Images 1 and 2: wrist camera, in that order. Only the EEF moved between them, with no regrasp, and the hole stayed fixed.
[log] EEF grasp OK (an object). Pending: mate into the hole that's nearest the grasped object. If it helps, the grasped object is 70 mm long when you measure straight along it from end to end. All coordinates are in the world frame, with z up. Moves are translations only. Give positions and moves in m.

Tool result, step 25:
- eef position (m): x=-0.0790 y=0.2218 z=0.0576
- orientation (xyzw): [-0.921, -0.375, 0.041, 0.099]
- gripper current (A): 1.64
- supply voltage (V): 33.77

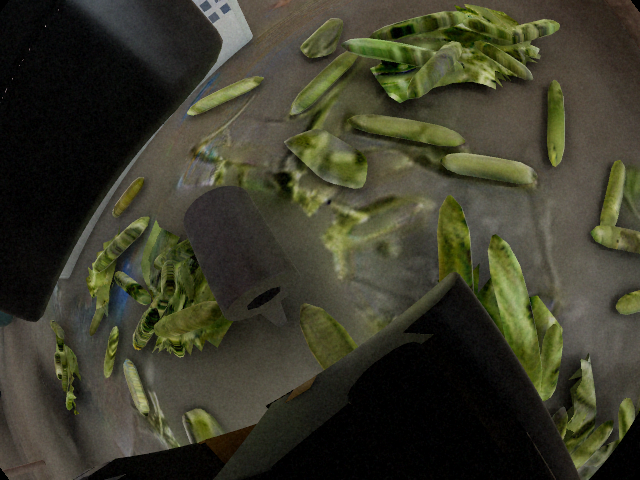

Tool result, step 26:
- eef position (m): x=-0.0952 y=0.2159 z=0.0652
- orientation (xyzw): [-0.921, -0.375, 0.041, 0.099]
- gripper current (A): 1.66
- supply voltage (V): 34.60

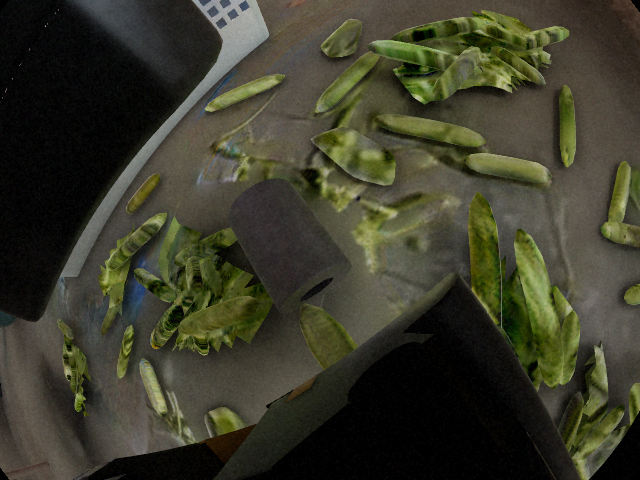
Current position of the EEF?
x=-0.0952 y=0.2159 z=0.0652
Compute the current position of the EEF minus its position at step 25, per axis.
x=-0.0162 y=-0.0059 z=0.0076
